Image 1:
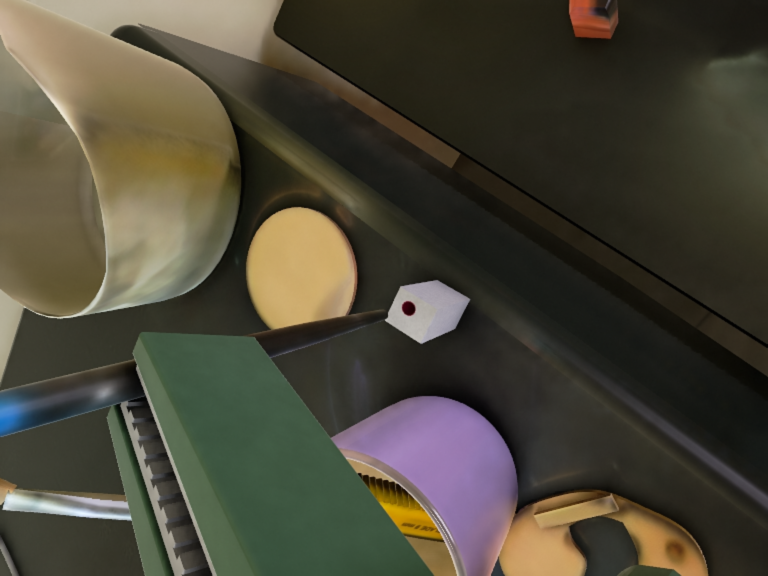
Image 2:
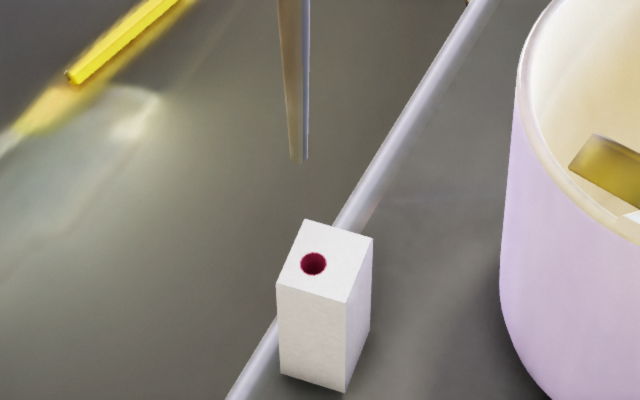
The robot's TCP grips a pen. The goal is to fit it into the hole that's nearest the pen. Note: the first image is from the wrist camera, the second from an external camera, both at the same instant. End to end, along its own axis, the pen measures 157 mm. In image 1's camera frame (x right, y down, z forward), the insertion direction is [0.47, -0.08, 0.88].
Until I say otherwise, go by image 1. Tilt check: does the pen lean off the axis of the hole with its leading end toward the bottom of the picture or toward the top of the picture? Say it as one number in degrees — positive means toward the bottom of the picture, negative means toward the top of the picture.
0
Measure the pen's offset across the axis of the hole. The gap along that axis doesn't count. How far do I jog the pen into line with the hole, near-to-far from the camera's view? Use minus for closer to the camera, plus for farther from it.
+6.4 mm
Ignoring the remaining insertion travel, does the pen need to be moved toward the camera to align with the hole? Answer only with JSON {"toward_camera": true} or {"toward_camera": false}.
{"toward_camera": false}
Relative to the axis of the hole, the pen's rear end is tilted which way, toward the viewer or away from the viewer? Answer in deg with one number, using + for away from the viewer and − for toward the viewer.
0
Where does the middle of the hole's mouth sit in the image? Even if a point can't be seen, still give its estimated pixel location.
(408, 308)
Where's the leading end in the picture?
(384, 314)
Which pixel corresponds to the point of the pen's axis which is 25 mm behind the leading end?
(348, 323)
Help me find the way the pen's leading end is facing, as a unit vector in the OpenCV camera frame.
[0.47, -0.07, 0.88]
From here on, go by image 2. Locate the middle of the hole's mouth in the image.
(313, 263)
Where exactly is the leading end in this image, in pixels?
(299, 159)
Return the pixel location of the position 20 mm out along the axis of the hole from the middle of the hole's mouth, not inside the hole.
(312, 215)
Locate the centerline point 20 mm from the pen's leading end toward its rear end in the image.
(296, 102)
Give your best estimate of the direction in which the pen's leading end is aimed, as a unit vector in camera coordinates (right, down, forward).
[0.01, 0.58, 0.81]
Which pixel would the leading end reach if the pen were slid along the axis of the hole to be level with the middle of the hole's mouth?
(301, 243)
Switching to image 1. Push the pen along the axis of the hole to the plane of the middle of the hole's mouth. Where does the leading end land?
(421, 304)
